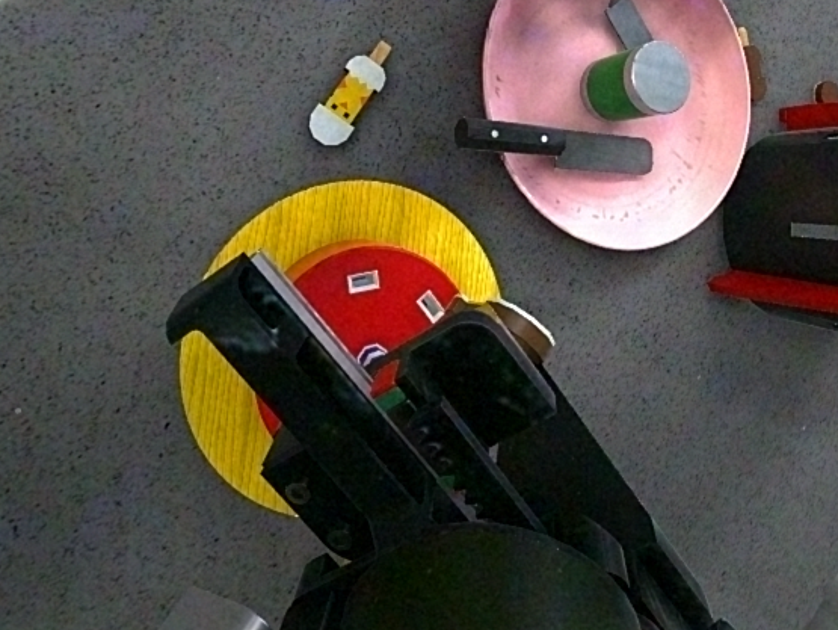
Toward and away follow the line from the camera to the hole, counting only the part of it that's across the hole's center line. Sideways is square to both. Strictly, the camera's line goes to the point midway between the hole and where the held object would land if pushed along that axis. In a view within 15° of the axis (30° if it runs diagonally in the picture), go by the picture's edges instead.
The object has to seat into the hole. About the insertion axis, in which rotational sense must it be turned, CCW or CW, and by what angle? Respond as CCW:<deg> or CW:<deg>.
CW:10
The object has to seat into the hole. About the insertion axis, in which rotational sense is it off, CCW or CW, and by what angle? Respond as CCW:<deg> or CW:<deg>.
CCW:10
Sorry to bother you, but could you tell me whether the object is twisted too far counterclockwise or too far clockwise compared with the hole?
Counterclockwise
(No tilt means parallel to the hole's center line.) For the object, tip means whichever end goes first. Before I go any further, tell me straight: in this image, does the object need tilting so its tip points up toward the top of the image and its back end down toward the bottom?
Yes
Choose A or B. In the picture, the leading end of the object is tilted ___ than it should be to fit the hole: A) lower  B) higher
A
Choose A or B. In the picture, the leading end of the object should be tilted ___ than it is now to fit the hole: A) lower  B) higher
B
